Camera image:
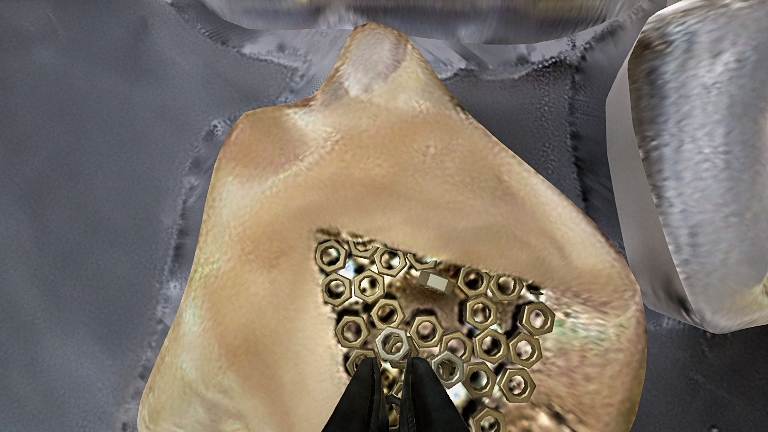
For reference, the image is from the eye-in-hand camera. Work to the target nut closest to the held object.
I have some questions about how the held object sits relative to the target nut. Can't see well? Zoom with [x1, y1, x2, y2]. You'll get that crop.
[330, 302, 460, 432]
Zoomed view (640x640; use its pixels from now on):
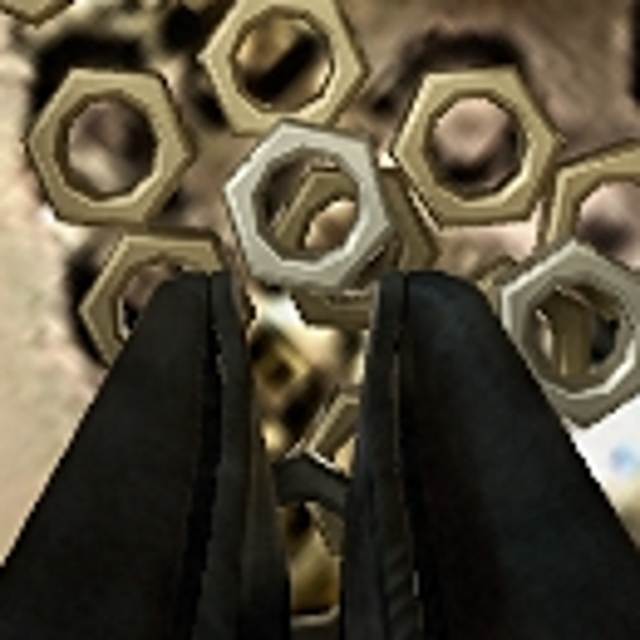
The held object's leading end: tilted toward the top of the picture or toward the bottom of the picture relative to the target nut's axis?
down
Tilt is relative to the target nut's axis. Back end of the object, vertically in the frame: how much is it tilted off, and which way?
8°, up
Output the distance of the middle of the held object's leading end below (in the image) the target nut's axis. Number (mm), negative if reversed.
0
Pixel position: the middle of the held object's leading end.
(303, 557)
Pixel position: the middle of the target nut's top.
(381, 478)
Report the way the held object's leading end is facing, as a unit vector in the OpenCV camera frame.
[0.02, 0.32, 0.95]
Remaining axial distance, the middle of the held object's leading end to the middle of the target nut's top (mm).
Unclear from nearly end-on: probably 12 to 25 mm. A side view would help.
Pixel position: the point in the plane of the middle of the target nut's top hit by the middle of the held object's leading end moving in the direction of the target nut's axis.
(297, 488)
